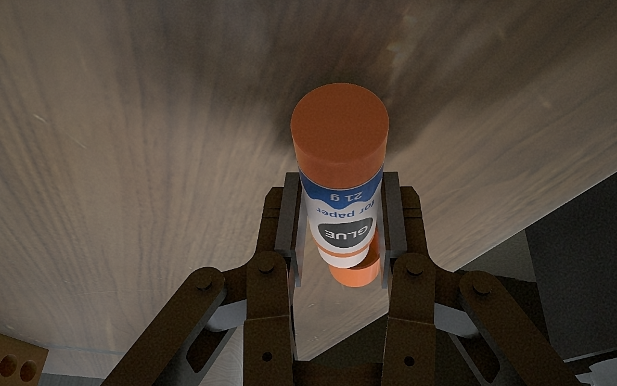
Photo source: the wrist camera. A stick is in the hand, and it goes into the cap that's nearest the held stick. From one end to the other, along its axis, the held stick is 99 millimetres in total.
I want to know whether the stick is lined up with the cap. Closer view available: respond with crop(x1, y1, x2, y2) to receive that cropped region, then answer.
crop(270, 80, 490, 300)
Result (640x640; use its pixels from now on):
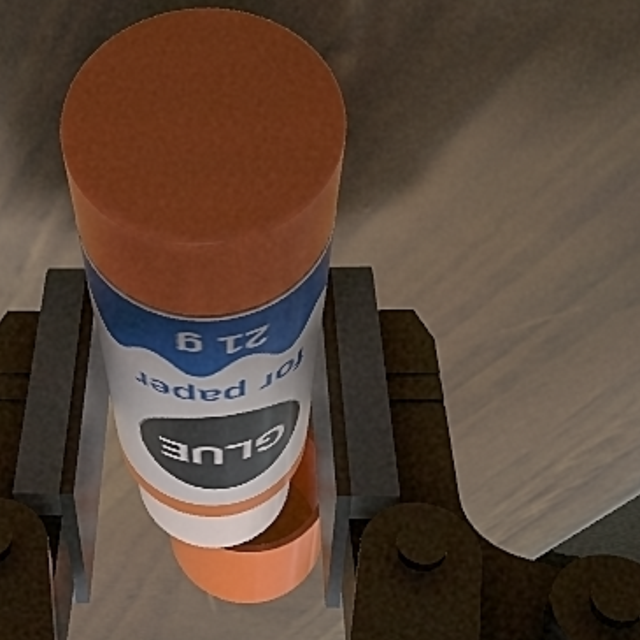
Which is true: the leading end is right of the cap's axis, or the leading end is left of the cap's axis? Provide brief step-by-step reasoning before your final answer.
Leading end at [213, 475], cap at [247, 474]
Gap along the axis ≈ 4.2 mm
Pushed straight in, it lands at [213, 485]
Its miss has a component of 33.2 px left
Scale that way ≈ 6.02 px/mm
Offset = 33.2 / 6.02 = 5.5 mm
Final answer: left
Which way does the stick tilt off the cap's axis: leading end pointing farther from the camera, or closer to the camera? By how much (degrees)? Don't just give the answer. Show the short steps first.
If it were straight, the stick would be seen about 25° from end-on
It's seen about 20° from end-on
Its tail end leans 25 - 20 = 5° closer to the camera, so its leading end points farther from the camera
Final answer: 5° farther
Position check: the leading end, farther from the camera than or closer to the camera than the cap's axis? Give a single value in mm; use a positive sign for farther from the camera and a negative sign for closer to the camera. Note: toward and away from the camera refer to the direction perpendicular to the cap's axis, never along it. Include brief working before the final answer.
Leading end at [213, 475], cap at [247, 474]
Gap along the axis ≈ 4.2 mm
Pushed straight in, it lands at [213, 485]
Its miss has a component of 12.0 px closer to the camera
Scale that way ≈ 5.48 px/mm
Offset = 12.0 / 5.48 = 2.2 mm
Final answer: -2.2
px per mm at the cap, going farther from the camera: 5.5
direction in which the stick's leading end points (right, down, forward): [0.08, 0.45, 0.89]
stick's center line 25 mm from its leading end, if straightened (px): [211, 401]
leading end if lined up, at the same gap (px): [247, 463]
